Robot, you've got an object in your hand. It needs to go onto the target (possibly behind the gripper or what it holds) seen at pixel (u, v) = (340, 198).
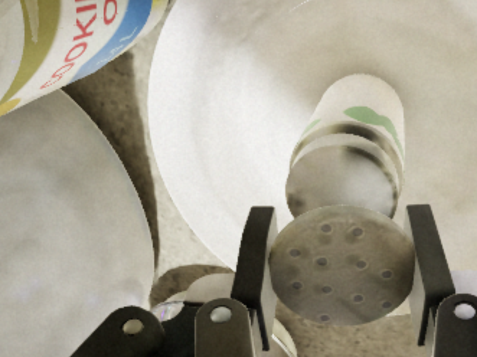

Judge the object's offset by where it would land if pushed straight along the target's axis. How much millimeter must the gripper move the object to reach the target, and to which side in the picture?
5 mm to the left

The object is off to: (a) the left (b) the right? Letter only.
b

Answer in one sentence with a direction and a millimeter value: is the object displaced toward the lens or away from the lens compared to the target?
It is displaced 6 mm toward the lens.

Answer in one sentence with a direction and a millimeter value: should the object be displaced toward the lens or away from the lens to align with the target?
It should be displaced 6 mm away from the lens.

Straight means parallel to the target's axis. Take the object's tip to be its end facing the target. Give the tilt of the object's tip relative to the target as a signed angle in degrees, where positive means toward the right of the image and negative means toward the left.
-7.2°

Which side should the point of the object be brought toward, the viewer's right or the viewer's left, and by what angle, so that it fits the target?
The viewer's right, 7.2°

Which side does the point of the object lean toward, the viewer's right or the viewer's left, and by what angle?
The viewer's left, 7.2°
